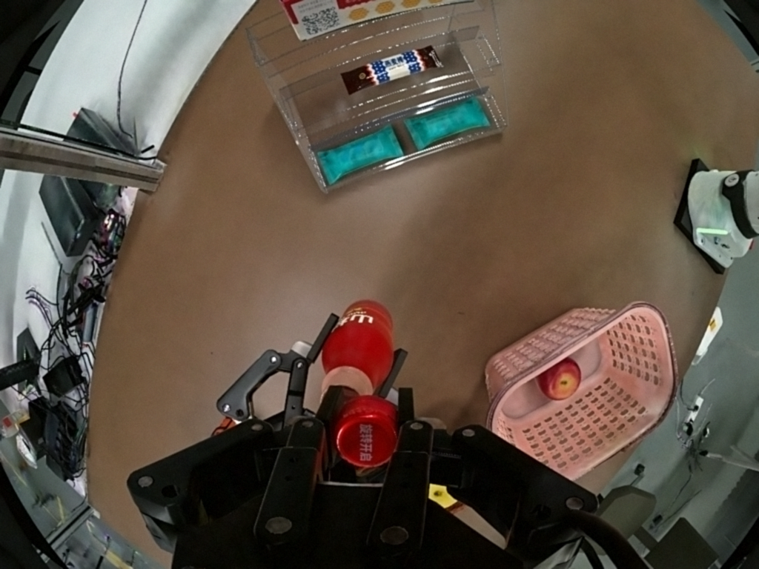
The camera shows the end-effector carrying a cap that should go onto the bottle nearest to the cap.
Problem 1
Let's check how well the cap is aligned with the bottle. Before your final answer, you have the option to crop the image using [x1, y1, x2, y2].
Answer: [320, 320, 500, 500]
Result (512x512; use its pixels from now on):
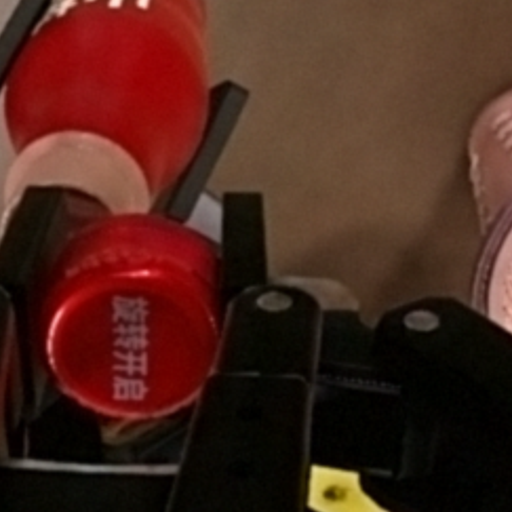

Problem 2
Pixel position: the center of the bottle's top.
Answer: (63, 241)

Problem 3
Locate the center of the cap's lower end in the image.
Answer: (138, 289)

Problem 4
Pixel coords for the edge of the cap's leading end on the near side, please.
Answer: (159, 213)

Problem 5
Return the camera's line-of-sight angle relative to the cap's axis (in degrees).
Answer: 28

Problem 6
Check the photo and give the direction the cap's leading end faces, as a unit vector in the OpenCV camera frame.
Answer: [0.03, -0.07, 1.00]

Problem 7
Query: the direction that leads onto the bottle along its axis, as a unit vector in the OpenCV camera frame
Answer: [0.05, -0.12, 0.99]

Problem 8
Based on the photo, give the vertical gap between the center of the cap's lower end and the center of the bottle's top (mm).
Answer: 18.1

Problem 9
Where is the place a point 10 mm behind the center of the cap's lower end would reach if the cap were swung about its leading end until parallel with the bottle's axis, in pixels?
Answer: (133, 321)

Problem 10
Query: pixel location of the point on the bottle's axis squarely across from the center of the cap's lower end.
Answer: (46, 290)

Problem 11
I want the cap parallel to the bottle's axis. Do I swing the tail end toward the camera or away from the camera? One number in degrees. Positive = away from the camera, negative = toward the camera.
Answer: 3

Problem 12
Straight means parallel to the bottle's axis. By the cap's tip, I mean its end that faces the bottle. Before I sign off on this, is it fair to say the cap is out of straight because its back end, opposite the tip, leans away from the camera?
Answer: No

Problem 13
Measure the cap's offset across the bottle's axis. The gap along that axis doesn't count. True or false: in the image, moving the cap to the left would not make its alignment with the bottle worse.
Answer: True

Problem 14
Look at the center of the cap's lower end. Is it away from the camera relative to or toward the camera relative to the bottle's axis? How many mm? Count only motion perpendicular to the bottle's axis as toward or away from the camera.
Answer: 4.7 mm toward
